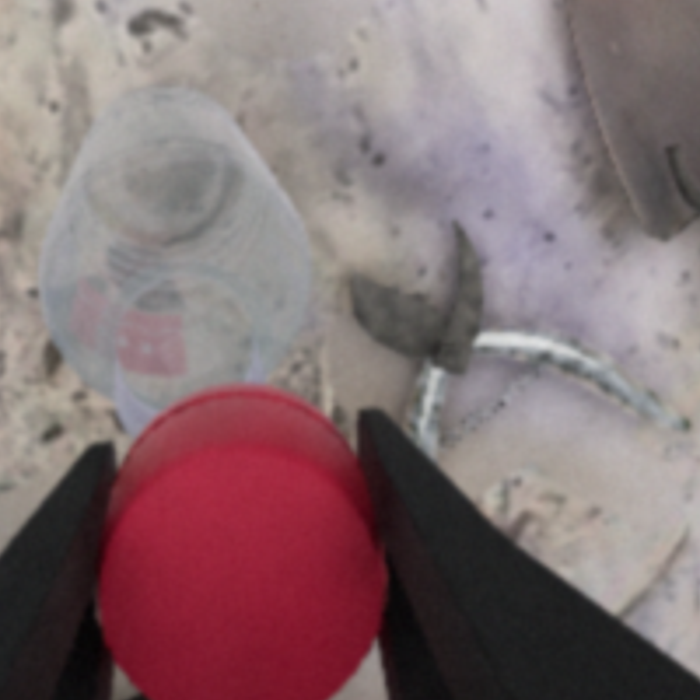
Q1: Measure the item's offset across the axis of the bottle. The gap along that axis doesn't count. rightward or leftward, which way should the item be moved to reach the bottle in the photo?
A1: leftward
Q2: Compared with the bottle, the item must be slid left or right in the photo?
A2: Left
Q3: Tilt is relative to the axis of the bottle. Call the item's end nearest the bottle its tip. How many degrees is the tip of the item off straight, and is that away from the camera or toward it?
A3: 7°, away from the camera
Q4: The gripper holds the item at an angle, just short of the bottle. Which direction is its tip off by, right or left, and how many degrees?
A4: Right, 5 degrees
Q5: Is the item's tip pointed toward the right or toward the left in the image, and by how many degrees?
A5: Toward the right, 5°
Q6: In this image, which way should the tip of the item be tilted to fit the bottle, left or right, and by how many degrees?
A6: Left, 5 degrees
